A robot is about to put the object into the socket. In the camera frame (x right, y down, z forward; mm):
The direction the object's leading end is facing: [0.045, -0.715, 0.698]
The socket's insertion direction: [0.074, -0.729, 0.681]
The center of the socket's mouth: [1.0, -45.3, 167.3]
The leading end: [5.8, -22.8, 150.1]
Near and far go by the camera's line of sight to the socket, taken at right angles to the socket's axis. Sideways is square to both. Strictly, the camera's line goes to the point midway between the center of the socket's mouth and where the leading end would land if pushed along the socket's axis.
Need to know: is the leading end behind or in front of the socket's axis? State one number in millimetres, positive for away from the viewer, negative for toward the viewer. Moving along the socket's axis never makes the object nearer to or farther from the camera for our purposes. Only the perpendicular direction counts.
2

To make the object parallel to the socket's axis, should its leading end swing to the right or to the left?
Right

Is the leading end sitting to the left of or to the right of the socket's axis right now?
Right

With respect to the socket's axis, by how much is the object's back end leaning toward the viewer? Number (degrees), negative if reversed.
1
